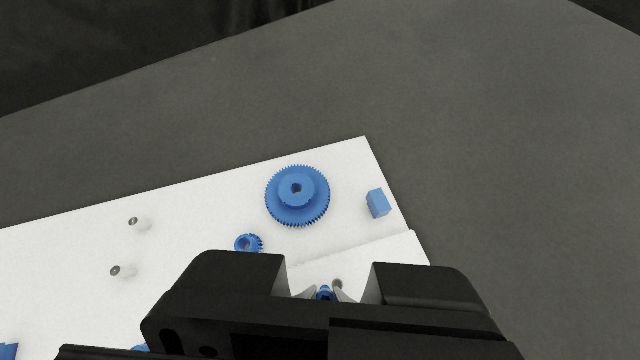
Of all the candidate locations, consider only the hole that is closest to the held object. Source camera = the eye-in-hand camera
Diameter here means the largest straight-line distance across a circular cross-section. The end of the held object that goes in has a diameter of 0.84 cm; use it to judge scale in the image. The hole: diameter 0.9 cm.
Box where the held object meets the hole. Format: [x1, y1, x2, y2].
[270, 240, 370, 340]
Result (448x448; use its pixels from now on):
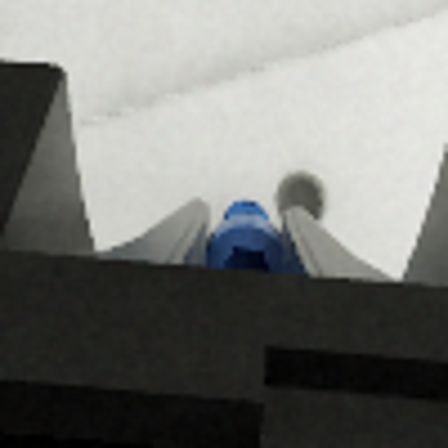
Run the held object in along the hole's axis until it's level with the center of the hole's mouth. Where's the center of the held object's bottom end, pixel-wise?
(245, 224)
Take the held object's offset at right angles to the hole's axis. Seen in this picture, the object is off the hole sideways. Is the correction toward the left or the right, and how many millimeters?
Toward the right, 9.6 mm
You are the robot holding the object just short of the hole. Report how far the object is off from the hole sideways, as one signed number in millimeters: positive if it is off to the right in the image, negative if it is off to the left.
-9.6 mm
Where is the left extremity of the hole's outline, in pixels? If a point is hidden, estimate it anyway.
(275, 199)
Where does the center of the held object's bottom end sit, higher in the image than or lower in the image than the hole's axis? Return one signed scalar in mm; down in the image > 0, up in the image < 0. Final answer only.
+3.9
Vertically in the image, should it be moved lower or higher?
Higher
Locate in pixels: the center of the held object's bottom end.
(245, 224)
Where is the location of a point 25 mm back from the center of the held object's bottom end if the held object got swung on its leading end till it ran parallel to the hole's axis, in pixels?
(246, 223)
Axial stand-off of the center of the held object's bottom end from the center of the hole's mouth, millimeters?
Unclear from nearly end-on: roughly 0 to 11 mm. A side view would settle it.
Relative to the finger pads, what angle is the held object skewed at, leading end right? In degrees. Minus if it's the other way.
+0.5
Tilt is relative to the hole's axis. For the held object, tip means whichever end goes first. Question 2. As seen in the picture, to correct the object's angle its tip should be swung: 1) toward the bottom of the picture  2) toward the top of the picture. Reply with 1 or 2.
1
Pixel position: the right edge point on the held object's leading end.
(270, 224)
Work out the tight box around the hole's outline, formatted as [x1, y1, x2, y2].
[275, 171, 327, 228]
